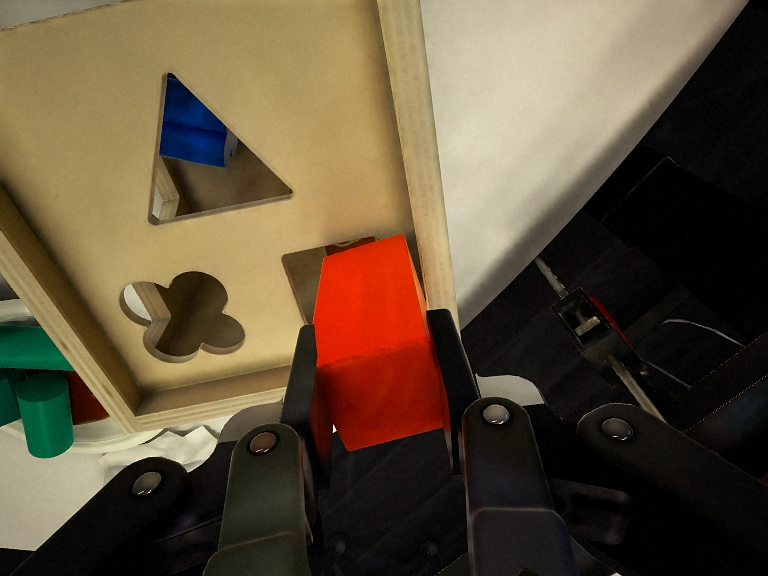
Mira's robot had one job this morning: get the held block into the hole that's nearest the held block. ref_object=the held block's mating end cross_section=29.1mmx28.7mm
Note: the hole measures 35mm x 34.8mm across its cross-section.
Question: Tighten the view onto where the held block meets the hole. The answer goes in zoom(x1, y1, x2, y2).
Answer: zoom(190, 100, 590, 500)
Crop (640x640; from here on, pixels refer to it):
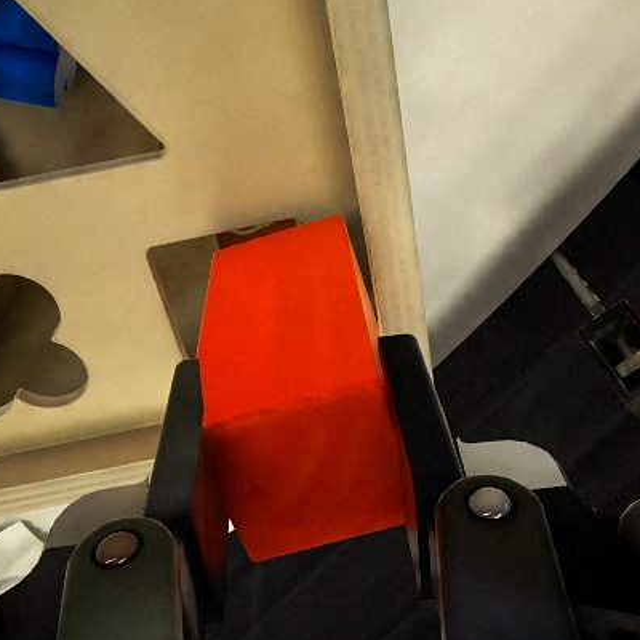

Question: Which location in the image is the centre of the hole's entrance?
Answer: (240, 298)

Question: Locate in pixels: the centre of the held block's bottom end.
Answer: (297, 287)

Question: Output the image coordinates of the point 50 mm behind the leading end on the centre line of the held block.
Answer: (309, 435)

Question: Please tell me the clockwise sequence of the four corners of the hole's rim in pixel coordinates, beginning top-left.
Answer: (143, 248), (299, 216), (327, 343), (187, 371)

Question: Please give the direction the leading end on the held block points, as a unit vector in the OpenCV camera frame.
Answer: [-0.05, -0.49, 0.87]

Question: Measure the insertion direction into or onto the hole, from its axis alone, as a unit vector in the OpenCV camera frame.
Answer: [-0.08, -0.54, 0.84]

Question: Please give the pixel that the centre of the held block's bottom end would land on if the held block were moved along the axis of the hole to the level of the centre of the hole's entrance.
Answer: (295, 273)

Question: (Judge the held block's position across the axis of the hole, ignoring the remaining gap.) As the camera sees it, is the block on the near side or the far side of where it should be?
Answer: the near side

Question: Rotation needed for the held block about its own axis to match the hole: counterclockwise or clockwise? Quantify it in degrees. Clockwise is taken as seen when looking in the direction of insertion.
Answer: Clockwise, 6.9 degrees

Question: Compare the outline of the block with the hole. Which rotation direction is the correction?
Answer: Clockwise

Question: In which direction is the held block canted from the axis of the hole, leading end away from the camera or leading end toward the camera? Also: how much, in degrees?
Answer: Away, 3.6 degrees

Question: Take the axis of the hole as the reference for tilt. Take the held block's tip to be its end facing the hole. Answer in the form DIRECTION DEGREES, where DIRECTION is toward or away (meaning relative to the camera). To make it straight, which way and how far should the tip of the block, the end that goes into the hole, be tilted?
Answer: toward 3.6

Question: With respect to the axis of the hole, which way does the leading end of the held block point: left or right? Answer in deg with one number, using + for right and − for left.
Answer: 1.3

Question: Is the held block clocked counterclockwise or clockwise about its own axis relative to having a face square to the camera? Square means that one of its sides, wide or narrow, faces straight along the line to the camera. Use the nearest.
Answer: Counterclockwise

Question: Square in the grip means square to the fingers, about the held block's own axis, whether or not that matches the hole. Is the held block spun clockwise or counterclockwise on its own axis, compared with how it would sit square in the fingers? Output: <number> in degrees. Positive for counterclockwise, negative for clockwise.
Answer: 11.1
